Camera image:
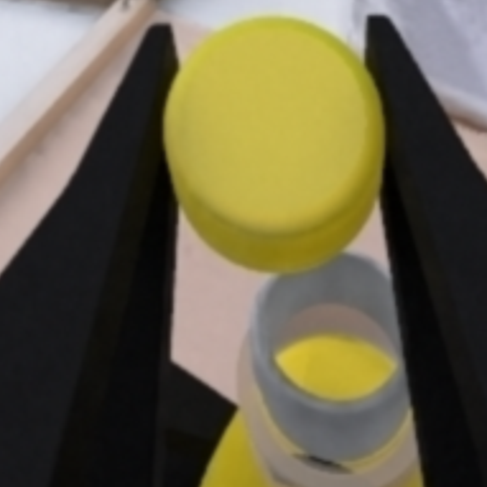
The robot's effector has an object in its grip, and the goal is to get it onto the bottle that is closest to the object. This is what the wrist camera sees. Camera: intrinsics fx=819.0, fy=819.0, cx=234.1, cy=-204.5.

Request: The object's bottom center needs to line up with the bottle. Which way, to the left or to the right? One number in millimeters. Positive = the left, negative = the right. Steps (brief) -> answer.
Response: Bottom at x=276, y=156, bottle at x=333, y=321
Gap along the axis ≈ 27.4 mm
Pushed straight on, it lands at x=283, y=268
Its miss has a component of 47.3 px to the left
Scale that way ≈ 6.25 px/mm
Offset = 47.3 / 6.25 = 7.6 mm
=> -7.6
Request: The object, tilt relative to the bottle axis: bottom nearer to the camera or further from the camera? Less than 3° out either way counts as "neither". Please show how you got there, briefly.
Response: If it were straight, the object would be seen about 38° from end-on
It's seen about 17° from end-on
Its tail end leans 38 - 17 = 21° nearer to the camera, so its bottom points further from the camera
=> further
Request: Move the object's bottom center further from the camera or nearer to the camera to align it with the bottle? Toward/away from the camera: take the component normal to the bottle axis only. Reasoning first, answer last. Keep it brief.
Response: Bottom at x=276, y=156, bottle at x=333, y=321
Gap along the axis ≈ 27.4 mm
Pushed straight on, it lands at x=283, y=268
Its miss has a component of 53.5 px further from the camera
Scale that way ≈ 6.29 px/mm
Offset = 53.5 / 6.29 = 8.5 mm
=> nearer
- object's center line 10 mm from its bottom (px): x=274, y=134
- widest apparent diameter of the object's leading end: 219 px
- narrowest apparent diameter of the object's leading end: 208 px
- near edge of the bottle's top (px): x=340, y=414
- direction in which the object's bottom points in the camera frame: [0.07, 0.65, 0.76]
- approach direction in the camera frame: [0.07, 0.88, 0.47]
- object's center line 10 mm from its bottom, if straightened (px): x=273, y=109
